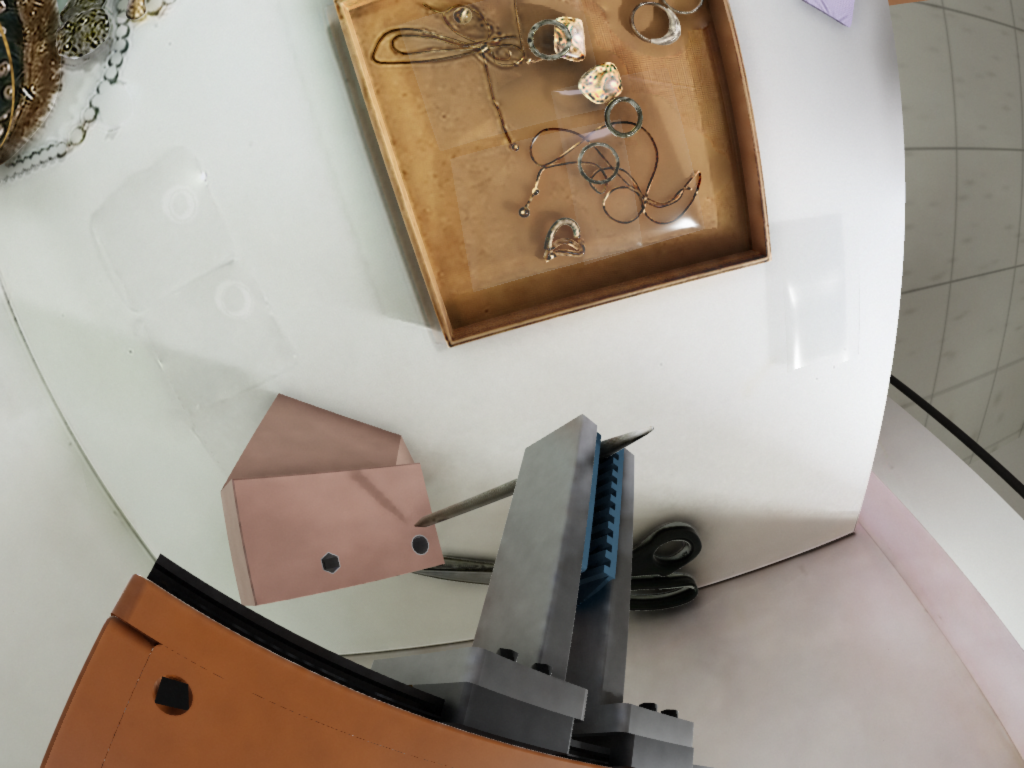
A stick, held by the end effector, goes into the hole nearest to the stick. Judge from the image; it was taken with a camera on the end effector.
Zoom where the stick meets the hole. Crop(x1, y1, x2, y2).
crop(370, 480, 470, 580)
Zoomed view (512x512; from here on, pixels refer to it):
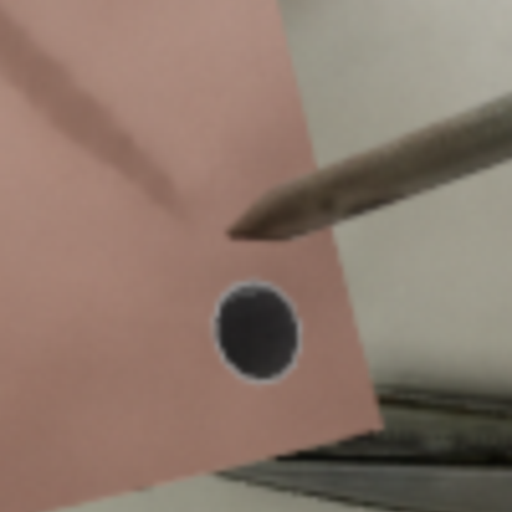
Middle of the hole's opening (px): (257, 331)
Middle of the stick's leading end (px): (231, 233)
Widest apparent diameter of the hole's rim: 96 px
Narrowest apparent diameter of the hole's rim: 79 px
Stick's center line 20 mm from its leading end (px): (353, 186)
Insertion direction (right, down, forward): [-0.66, 0.37, 0.66]
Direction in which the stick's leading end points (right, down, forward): [-0.61, 0.40, 0.68]
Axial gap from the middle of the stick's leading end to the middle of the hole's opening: 2.5 mm
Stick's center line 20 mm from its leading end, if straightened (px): (365, 191)
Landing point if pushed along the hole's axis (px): (215, 237)

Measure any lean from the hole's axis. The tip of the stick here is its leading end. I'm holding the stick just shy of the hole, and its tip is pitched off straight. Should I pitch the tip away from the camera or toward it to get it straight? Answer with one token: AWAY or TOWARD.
TOWARD

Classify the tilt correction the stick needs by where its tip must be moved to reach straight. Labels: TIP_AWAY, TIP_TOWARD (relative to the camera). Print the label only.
TIP_TOWARD

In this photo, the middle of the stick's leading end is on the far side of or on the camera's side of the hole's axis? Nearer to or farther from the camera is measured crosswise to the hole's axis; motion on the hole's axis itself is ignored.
Camera's side

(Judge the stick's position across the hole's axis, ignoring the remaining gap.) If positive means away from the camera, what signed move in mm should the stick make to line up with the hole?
+1.3 mm
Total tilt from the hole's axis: 3°
